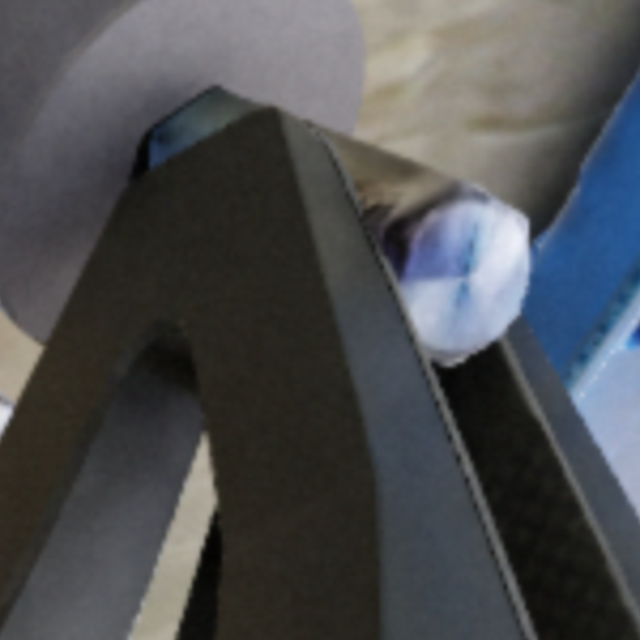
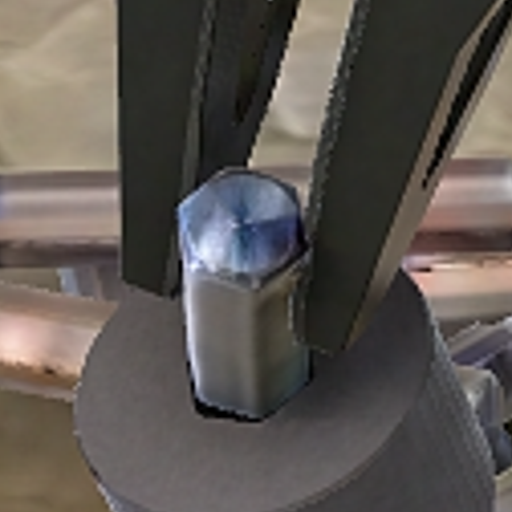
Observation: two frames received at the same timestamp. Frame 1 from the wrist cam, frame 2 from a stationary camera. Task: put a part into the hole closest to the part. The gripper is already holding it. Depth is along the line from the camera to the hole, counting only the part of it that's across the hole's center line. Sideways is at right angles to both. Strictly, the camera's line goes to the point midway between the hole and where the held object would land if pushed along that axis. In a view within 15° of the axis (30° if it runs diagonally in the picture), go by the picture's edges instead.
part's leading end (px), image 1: (209, 165)
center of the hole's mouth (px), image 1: (191, 162)
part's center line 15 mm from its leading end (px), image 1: (325, 217)
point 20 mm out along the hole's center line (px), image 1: (385, 321)
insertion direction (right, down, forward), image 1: [-0.65, -0.50, 0.57]
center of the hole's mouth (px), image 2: (250, 370)
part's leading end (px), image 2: (248, 363)
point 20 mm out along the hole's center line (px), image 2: (180, 224)
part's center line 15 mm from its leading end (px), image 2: (245, 295)
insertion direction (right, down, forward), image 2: [0.24, 0.61, 0.75]
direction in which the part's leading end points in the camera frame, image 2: [-0.05, 0.38, 0.92]
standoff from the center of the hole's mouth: 1.9 mm
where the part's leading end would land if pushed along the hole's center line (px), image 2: (255, 376)
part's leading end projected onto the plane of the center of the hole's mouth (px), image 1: (192, 151)

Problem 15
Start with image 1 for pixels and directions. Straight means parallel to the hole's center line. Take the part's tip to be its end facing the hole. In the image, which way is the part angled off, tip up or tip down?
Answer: Tip down

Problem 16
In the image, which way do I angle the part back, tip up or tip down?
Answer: Tip up

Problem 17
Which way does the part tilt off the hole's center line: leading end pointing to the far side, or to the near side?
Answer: far side

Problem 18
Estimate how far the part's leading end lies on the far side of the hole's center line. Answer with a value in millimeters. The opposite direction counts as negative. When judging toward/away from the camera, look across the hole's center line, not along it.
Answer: -0.7
